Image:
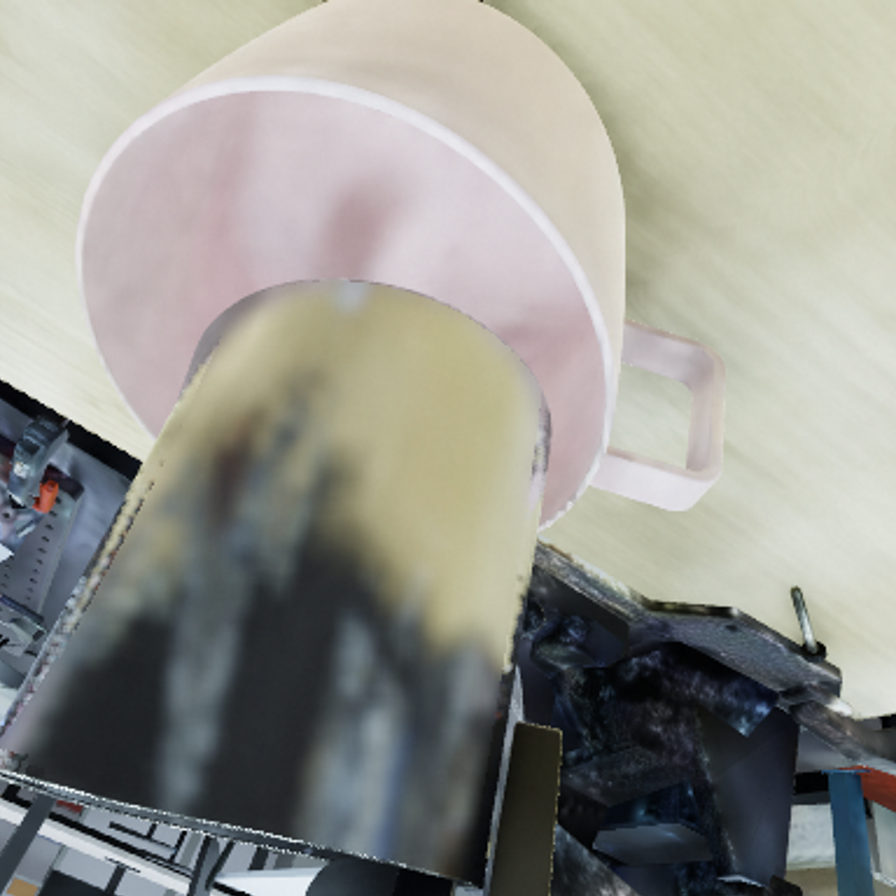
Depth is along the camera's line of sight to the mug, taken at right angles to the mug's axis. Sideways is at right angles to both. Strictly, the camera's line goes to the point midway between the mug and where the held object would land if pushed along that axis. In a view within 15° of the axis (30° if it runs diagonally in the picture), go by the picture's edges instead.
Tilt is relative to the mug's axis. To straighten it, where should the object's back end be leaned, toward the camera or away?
It should be leaned toward the camera.

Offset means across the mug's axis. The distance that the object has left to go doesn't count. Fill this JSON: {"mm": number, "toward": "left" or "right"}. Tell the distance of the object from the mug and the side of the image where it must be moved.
{"mm": 10, "toward": "left"}

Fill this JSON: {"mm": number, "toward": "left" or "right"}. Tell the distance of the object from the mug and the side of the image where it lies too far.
{"mm": 10, "toward": "right"}

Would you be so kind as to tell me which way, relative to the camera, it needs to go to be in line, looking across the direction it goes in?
Away from the camera

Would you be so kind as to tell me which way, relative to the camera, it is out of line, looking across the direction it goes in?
Toward the camera

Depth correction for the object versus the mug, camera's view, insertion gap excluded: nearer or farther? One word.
farther

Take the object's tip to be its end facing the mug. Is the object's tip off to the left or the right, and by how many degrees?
The left, 9°

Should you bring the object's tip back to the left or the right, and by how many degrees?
The right, 9°
